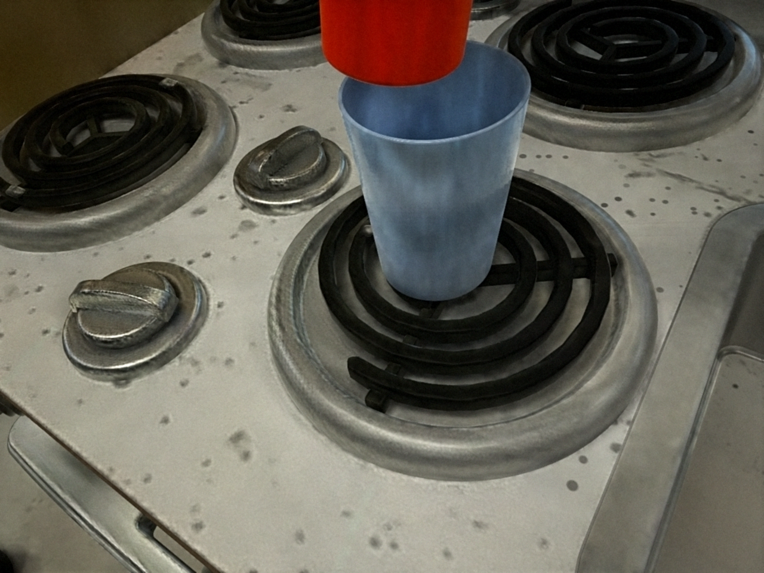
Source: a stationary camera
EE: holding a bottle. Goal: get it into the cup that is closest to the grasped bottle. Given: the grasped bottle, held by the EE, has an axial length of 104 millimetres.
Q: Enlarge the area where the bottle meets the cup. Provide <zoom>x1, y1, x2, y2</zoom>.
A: <zoom>230, 0, 670, 440</zoom>
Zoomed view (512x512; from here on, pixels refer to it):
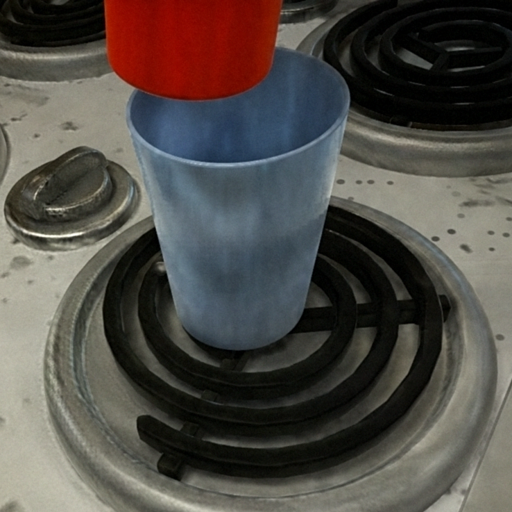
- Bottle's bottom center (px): (189, 61)
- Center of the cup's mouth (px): (236, 99)
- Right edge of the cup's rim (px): (344, 87)
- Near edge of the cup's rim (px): (243, 163)
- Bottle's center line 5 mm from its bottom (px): (190, 36)
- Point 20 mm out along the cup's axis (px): (231, 4)
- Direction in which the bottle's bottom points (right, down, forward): [-0.04, 0.64, 0.76]
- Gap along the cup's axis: 11 mm
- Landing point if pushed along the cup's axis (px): (194, 108)
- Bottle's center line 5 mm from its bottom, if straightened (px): (187, 37)
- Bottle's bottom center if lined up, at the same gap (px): (233, 52)

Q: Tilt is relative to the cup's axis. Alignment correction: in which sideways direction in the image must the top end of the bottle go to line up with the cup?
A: Left

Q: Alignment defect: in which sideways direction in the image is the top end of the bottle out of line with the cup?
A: Right

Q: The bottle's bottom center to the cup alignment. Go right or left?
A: Right

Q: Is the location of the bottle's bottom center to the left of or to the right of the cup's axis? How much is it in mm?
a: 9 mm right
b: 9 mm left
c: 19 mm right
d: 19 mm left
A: b

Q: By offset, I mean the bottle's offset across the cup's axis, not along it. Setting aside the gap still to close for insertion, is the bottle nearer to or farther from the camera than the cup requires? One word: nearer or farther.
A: nearer
